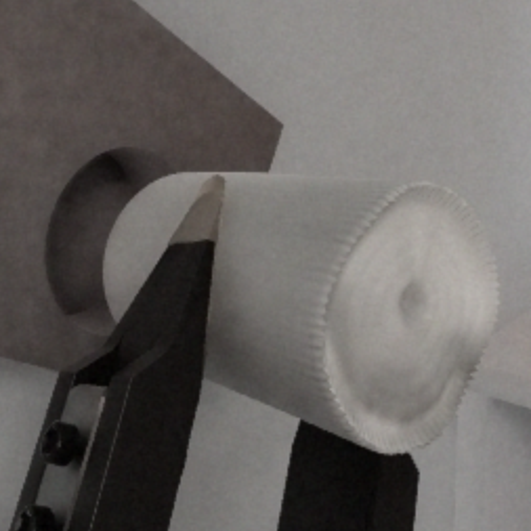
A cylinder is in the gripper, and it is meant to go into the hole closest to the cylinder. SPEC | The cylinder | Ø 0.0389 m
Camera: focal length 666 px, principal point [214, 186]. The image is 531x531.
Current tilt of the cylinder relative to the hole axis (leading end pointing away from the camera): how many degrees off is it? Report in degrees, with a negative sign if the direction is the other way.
13

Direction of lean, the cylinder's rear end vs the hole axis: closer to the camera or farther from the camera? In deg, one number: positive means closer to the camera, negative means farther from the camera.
13

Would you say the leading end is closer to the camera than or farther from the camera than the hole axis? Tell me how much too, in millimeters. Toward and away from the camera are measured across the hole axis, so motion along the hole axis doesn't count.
Farther, 5.8 mm
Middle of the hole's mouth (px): [125, 241]
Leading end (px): [180, 262]
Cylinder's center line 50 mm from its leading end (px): [352, 301]
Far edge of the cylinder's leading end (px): [248, 277]
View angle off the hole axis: 40°
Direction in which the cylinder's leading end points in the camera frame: [-0.56, -0.02, 0.83]
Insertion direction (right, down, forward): [-0.73, -0.08, 0.68]
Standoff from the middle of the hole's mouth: 12.0 mm
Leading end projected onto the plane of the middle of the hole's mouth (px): [143, 254]
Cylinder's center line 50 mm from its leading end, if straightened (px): [394, 310]
